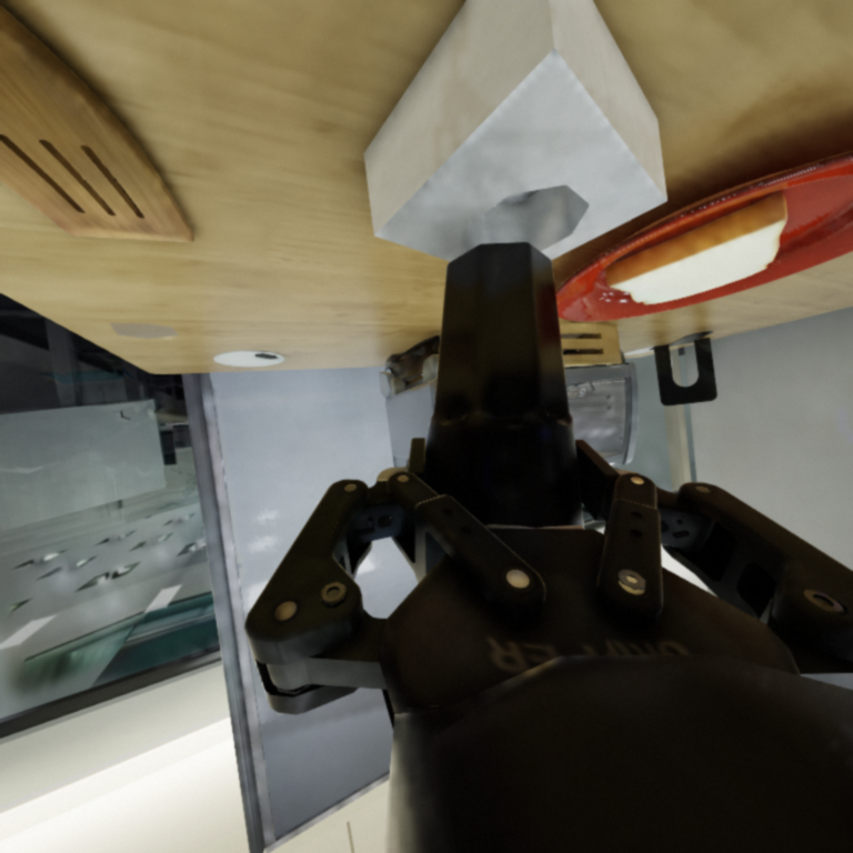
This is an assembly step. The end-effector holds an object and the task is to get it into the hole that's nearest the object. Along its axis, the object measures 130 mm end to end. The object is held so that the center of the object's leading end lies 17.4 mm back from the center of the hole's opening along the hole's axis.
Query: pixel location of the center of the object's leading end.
(495, 272)
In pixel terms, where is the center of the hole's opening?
(522, 230)
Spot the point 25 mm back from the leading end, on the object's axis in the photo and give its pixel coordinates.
(496, 320)
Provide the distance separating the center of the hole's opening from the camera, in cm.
19.3 cm
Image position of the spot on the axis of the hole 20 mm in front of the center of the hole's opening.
(527, 270)
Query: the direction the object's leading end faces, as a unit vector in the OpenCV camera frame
[0.01, -1.00, 0.06]
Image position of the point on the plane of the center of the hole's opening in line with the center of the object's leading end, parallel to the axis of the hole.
(491, 238)
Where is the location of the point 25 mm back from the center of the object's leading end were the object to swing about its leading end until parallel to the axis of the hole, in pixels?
(501, 320)
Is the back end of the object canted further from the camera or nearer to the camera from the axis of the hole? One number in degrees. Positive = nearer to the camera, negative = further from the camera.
5.5
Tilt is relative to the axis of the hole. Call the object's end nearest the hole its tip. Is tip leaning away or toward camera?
away
